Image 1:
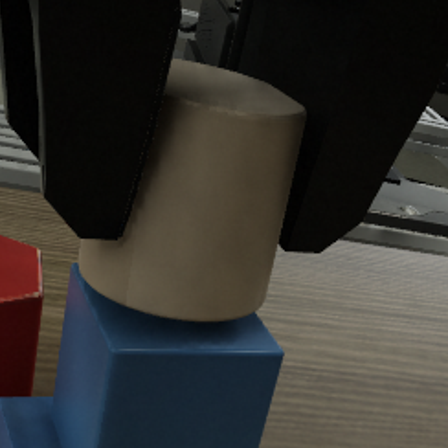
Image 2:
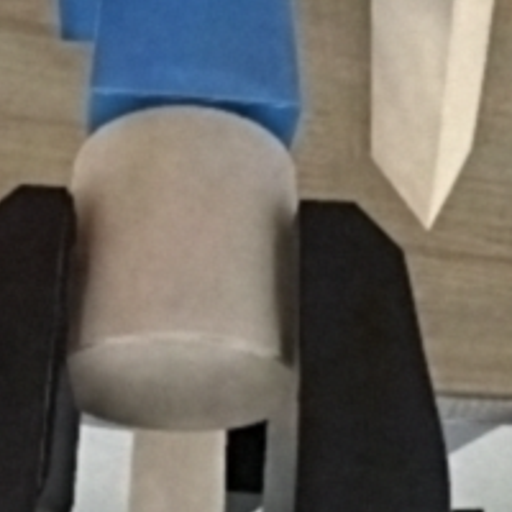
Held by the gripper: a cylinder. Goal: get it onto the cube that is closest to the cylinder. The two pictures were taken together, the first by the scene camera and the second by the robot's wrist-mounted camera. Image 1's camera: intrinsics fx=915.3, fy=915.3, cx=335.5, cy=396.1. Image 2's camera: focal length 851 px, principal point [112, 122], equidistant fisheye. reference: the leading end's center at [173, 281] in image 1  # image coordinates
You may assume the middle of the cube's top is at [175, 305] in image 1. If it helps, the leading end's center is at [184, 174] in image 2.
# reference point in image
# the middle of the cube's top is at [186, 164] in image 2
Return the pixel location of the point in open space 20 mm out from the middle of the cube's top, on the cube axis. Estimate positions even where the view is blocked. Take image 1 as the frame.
[199, 183]
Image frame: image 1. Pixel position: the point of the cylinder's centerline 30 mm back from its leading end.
[207, 87]
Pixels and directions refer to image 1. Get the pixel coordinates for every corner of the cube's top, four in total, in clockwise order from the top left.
[68, 259], [227, 269], [288, 353], [110, 350]
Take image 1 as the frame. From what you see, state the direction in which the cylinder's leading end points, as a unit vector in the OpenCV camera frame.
[-0.24, 0.86, 0.46]
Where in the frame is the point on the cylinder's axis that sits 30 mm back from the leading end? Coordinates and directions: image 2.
[175, 386]
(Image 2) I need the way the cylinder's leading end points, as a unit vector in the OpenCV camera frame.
[0.08, -0.77, 0.64]
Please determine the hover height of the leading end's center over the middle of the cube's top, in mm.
3.1 mm
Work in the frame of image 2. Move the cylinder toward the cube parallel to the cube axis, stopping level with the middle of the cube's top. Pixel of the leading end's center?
[185, 155]
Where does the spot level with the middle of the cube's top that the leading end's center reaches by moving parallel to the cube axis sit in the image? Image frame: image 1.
[170, 299]
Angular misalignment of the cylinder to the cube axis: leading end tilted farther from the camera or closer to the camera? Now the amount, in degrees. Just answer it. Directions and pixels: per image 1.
closer, 2°
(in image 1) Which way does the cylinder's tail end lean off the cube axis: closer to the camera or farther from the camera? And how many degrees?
farther, 2°
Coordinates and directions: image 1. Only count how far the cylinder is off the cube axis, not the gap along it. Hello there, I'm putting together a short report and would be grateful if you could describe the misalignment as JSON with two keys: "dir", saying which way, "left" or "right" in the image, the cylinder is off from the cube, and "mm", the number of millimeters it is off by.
{"dir": "left", "mm": 1.0}
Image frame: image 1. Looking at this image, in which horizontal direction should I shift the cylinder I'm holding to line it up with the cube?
To the right.
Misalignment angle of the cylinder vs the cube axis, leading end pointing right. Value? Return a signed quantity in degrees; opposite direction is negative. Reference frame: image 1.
1
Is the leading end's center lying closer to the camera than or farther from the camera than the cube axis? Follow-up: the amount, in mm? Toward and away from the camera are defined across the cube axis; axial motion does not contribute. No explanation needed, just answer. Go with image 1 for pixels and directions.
farther, 1.7 mm
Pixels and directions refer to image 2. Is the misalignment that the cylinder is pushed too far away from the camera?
No
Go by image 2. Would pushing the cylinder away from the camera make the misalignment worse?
No
